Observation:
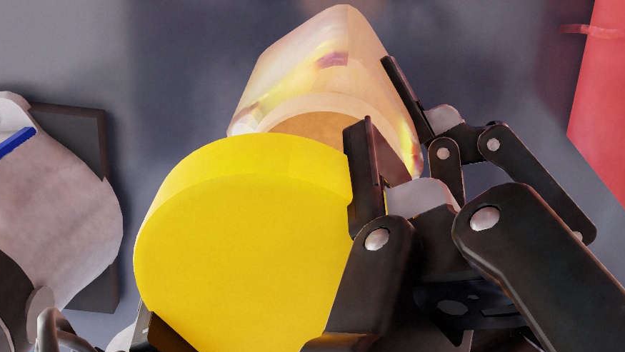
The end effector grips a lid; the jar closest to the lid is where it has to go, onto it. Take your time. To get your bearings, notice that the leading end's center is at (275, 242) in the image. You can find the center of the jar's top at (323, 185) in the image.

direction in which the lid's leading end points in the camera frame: [0.05, -0.57, 0.82]
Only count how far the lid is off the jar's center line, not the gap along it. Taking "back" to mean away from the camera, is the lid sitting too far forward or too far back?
too far forward
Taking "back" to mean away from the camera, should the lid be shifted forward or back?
back
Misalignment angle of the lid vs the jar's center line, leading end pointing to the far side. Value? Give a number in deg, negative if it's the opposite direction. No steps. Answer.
-5
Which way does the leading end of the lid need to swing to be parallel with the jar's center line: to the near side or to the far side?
far side
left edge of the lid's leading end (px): (151, 225)
